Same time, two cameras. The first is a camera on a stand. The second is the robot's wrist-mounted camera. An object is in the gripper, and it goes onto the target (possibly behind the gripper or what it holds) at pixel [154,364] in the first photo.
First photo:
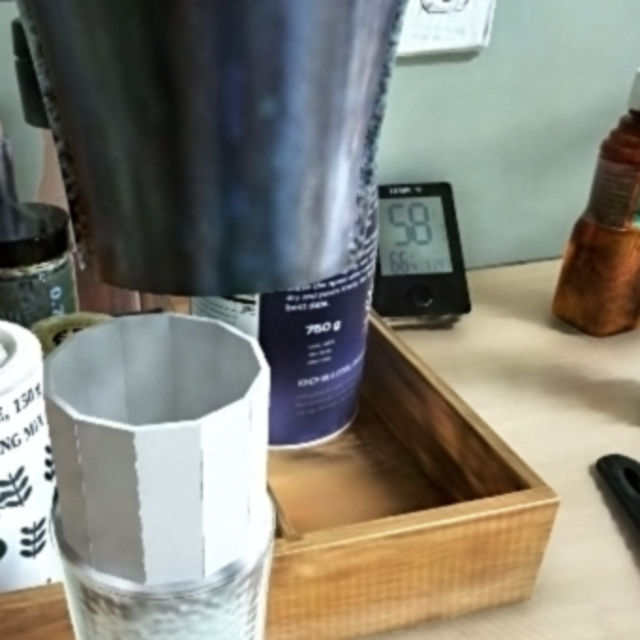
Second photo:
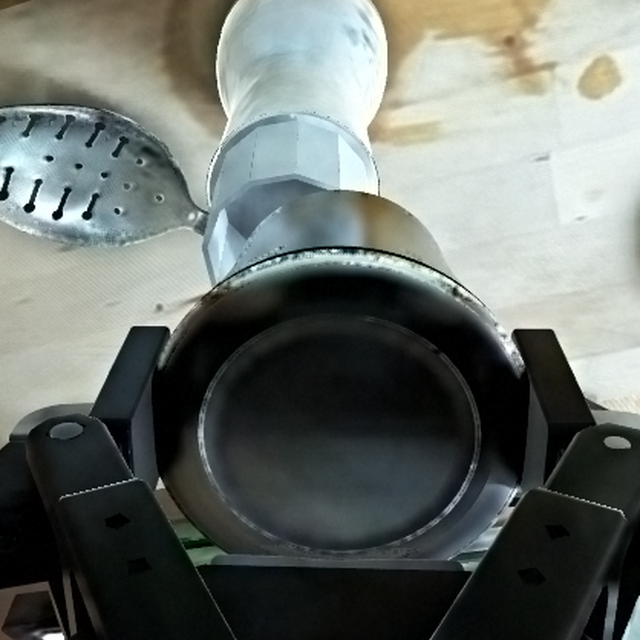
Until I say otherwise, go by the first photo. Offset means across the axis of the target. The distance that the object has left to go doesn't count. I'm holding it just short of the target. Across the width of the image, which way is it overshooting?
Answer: To the right.

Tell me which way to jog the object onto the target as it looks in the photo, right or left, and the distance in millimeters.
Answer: Left, 12.1 millimeters

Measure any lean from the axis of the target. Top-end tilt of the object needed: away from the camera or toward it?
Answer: The top end needs tilting 6° toward the camera.

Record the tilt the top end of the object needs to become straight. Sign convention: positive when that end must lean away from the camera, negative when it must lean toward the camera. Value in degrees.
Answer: -6°

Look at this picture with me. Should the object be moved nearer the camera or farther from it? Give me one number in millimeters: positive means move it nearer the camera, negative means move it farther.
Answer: +1.1 mm
